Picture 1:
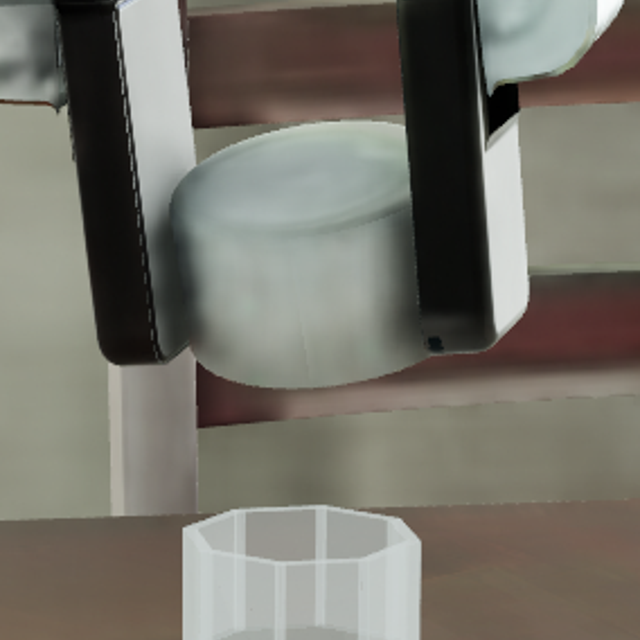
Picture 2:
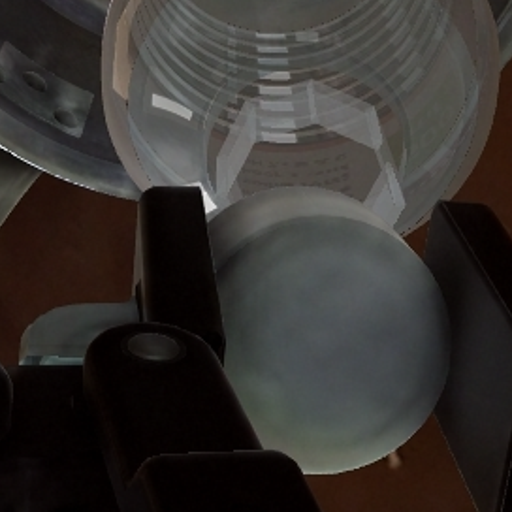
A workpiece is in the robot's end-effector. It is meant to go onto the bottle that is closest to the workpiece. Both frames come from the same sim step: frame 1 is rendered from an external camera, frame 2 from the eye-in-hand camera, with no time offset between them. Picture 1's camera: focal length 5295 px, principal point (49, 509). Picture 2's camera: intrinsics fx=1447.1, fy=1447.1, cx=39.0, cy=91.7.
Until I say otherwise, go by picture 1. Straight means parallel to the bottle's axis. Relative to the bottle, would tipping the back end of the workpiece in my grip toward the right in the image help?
Yes
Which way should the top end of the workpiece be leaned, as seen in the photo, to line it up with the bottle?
Right
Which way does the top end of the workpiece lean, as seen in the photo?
Left
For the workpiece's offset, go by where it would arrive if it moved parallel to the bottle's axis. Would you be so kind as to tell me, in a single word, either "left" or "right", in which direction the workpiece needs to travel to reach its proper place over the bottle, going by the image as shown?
left
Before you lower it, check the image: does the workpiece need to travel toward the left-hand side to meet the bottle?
Yes
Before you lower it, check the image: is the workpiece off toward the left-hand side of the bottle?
No
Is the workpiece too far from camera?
Yes
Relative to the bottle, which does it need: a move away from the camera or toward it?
toward
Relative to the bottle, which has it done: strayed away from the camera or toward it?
away
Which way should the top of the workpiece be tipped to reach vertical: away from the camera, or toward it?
away
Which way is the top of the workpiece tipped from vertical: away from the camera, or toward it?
toward
